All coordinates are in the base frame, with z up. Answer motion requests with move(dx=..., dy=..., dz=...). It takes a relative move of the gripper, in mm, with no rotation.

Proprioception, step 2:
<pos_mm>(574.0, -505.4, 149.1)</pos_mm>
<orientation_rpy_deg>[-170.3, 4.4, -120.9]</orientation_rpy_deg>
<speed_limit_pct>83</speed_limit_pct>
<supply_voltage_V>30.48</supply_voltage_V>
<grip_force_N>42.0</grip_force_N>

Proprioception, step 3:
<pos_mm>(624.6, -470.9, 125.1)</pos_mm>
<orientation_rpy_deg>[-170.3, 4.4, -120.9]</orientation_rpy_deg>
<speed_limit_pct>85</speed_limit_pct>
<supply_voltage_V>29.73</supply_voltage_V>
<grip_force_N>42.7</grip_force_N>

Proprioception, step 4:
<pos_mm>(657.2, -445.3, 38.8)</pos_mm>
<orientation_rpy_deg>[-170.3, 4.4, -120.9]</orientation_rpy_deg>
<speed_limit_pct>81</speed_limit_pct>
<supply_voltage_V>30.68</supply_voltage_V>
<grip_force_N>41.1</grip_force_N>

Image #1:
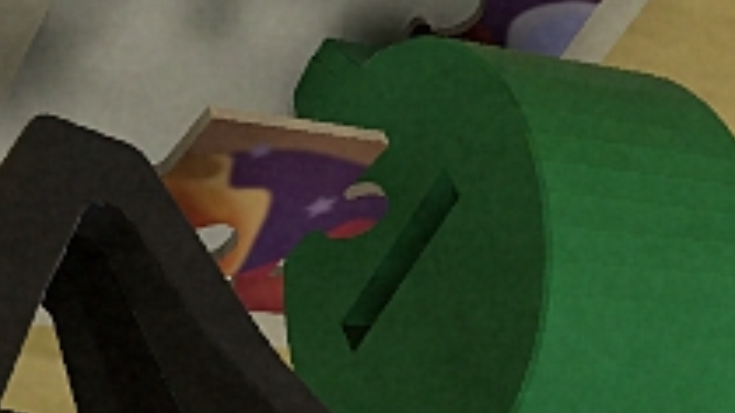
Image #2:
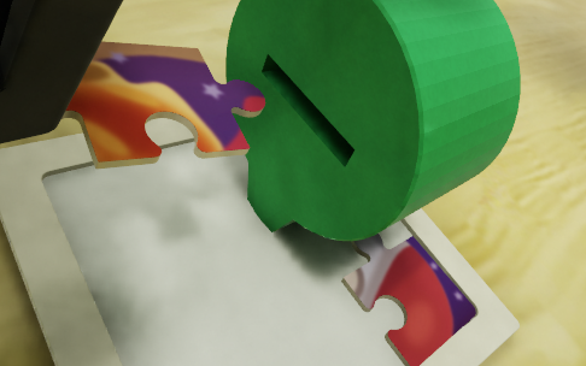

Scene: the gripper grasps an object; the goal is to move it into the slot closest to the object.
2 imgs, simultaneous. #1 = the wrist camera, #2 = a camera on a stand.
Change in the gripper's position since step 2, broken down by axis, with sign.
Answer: (83.2, 60.1, -110.3)
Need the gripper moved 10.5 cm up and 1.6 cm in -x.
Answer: move(dx=-16.0, dy=0.0, dz=105.0)
